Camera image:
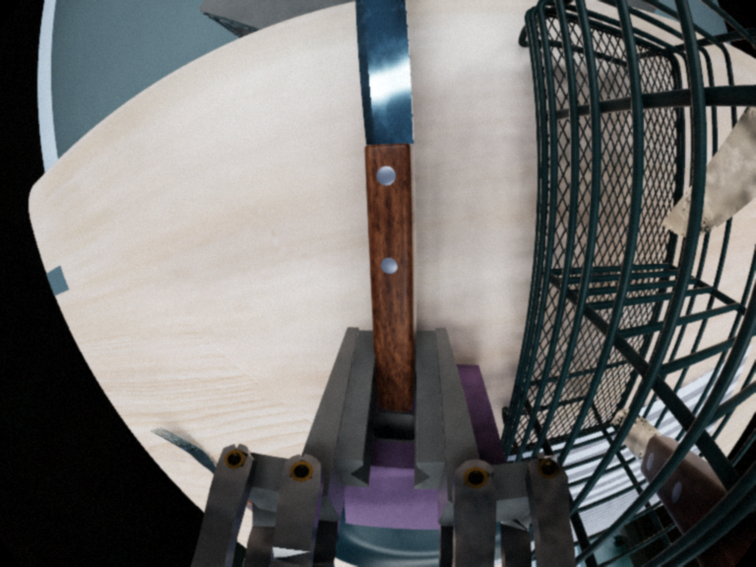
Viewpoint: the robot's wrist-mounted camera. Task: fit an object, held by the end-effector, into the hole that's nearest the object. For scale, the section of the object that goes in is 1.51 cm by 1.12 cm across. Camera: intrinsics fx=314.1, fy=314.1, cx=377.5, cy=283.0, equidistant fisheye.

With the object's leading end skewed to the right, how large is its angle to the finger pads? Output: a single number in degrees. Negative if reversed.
0
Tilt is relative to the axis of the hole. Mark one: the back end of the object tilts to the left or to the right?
left
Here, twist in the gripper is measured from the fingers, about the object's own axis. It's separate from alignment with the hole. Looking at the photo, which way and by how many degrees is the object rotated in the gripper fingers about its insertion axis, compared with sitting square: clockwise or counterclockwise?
clockwise, 11°
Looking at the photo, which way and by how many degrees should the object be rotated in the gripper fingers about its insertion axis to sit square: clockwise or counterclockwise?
counterclockwise, 11°
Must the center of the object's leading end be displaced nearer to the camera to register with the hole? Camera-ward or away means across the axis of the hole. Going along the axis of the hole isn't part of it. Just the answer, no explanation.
yes
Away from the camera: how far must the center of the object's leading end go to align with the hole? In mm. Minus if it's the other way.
-11
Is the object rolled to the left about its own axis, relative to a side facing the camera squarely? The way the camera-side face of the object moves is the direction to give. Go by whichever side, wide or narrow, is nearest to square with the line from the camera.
yes
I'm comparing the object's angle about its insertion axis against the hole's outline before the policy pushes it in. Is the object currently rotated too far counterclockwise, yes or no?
No.
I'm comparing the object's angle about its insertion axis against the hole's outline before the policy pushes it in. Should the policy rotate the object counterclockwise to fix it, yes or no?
Yes.
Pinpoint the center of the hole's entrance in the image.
(395,426)
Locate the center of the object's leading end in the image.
(396,405)
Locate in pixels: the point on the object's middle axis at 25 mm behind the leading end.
(395,357)
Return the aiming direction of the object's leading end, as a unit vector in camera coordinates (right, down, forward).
[0.04, 0.93, 0.37]
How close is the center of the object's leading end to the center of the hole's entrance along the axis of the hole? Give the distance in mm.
1 mm
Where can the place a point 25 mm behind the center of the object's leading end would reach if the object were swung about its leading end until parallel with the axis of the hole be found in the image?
(401,357)
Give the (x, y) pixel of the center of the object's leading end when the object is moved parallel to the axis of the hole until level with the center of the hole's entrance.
(395,407)
